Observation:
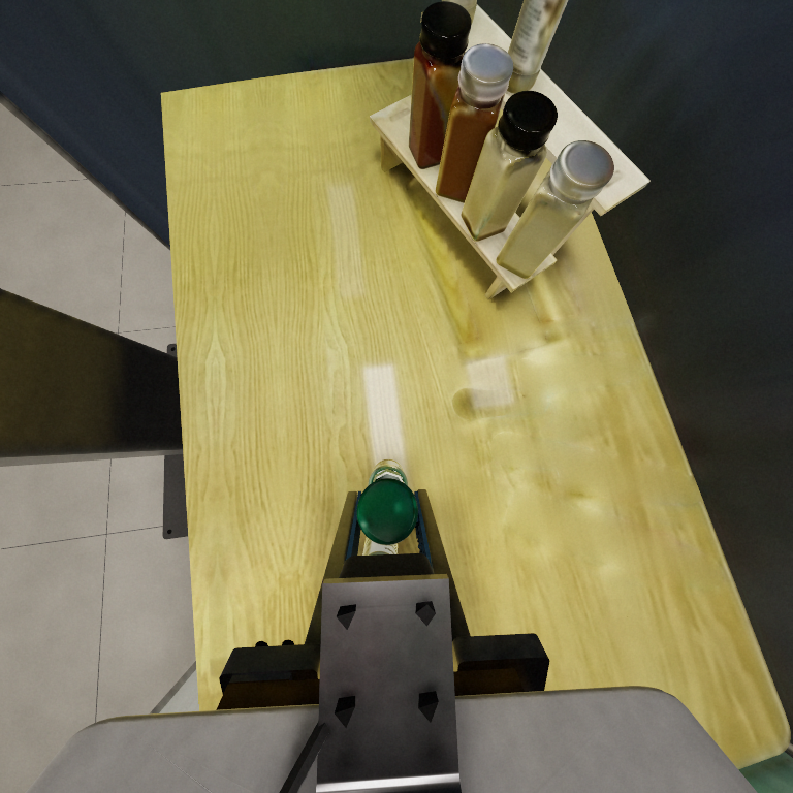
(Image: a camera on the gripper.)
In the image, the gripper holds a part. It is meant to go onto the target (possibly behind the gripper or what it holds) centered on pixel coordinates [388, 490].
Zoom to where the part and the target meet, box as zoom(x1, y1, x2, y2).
zoom(330, 460, 460, 590)
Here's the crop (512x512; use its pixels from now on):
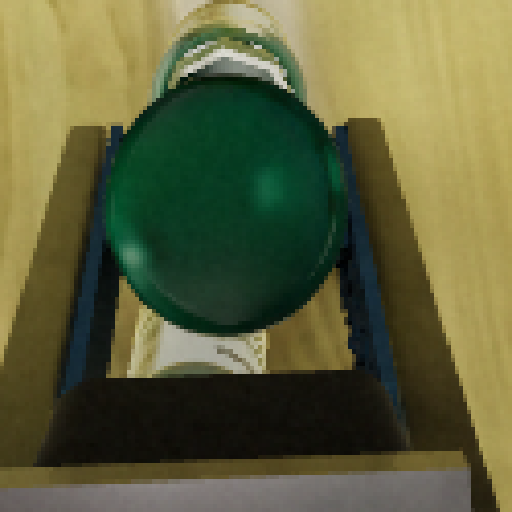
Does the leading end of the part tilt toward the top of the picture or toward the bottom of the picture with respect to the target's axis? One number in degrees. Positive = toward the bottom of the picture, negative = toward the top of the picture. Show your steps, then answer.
Leading end at (226, 217)
20 mm back along its center line: (226, 198)
If it were straight, that would be at (225, 258)
The difference has a component of 56.8 px toward the top of the picture
At about 7.36 px/mm, that's 56.8 / 7.36 = 7.7 mm
Its tail end leans asin(7.7 / 20) = 23° that way, so its leading end points toward the bottom of the picture
Answer: +23
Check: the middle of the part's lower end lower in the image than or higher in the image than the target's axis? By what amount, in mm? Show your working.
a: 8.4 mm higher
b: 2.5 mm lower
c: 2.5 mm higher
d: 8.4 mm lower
Leading end at (226, 217), target at (228, 122)
Gap along the axis ≈ 34.9 mm
Pushed straight on, it lands at (227, 166)
Its miss has a component of 44.5 px toward the bottom of the picture
Scale that way ≈ 5.3 px/mm
Offset = 44.5 / 5.3 = 8.4 mm
Answer: d
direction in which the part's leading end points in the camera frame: [-0.03, 0.54, 0.84]
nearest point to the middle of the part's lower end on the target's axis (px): (227, 163)
